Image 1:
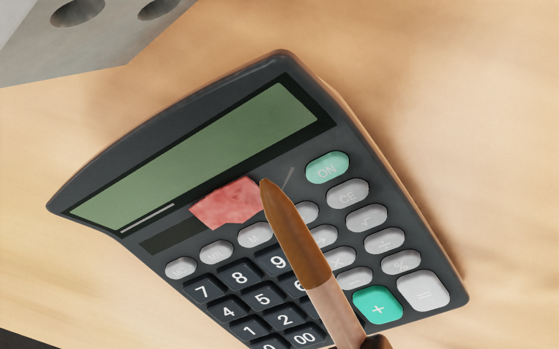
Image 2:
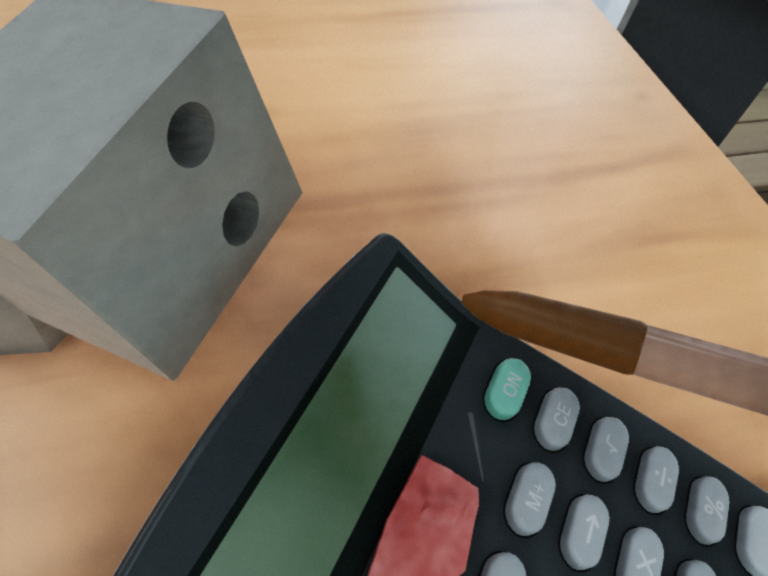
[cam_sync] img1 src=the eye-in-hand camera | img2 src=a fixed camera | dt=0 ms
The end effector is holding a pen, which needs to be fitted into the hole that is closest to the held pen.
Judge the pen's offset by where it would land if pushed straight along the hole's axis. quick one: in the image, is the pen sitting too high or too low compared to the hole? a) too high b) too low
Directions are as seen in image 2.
b

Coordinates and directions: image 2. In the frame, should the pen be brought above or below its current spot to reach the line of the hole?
Above

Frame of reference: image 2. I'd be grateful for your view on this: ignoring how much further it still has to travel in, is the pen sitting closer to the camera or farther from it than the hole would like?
farther
